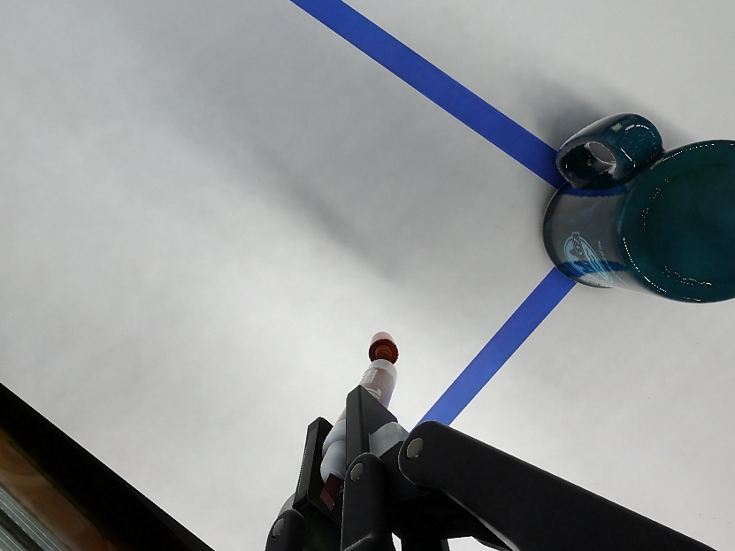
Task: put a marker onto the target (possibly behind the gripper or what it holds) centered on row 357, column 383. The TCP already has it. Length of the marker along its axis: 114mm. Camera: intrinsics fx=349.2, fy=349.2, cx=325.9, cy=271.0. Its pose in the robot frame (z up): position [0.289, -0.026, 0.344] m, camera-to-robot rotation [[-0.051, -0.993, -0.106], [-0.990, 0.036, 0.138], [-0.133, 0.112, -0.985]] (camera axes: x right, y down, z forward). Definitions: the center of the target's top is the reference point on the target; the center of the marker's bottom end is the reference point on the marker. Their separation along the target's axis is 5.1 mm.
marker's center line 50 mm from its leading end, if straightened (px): (384, 419)

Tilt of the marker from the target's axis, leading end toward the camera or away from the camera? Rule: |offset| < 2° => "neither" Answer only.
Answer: away

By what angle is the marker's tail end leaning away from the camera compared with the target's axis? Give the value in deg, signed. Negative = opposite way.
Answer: -6
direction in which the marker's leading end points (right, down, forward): [0.29, -0.03, 0.96]
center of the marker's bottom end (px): (382, 373)
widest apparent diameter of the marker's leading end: 32 px
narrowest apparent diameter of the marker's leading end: 29 px

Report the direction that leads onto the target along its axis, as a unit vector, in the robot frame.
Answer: [0.00, 0.00, -1.00]
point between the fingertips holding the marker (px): (352, 421)
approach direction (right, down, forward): [0.13, -0.11, 0.98]

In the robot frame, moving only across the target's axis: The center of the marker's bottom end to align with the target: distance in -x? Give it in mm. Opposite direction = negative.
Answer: -8.4
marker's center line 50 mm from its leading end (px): (367, 408)

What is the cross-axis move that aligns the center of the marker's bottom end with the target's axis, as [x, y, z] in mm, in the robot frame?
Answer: [8.4, -1.3, 0.0]

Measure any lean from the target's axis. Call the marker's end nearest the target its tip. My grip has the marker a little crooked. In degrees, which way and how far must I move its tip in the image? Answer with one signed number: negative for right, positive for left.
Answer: 9°
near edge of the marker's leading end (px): (381, 358)
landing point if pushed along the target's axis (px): (381, 370)
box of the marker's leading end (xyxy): [367, 358, 397, 389]

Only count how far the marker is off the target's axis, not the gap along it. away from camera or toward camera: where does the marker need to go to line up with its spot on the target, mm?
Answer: toward camera, 8.4 mm
